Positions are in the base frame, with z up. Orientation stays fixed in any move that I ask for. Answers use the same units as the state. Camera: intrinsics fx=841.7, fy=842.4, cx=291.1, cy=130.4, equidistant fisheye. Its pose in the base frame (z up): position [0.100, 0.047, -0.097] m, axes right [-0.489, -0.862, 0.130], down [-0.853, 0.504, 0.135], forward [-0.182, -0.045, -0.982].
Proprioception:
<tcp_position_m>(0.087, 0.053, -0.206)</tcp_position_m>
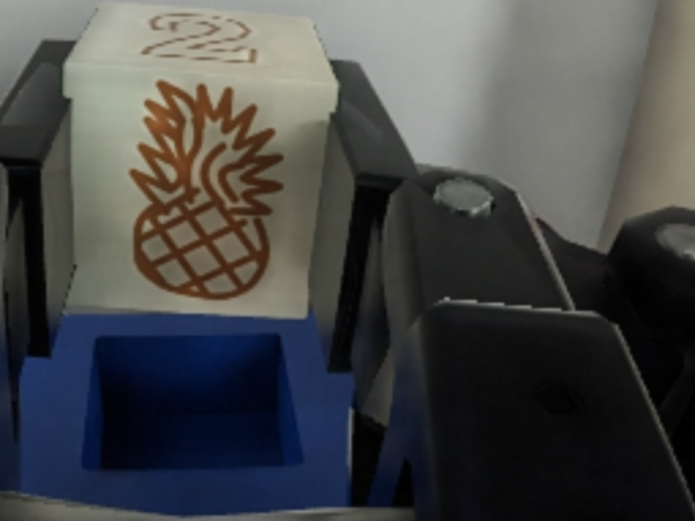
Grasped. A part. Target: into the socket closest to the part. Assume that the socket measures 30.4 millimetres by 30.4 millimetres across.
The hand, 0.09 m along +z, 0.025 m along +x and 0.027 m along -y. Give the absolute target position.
(0.112, 0.026, -0.116)
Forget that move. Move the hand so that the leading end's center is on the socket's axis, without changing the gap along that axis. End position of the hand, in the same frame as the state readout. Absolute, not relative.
(0.087, 0.053, -0.206)
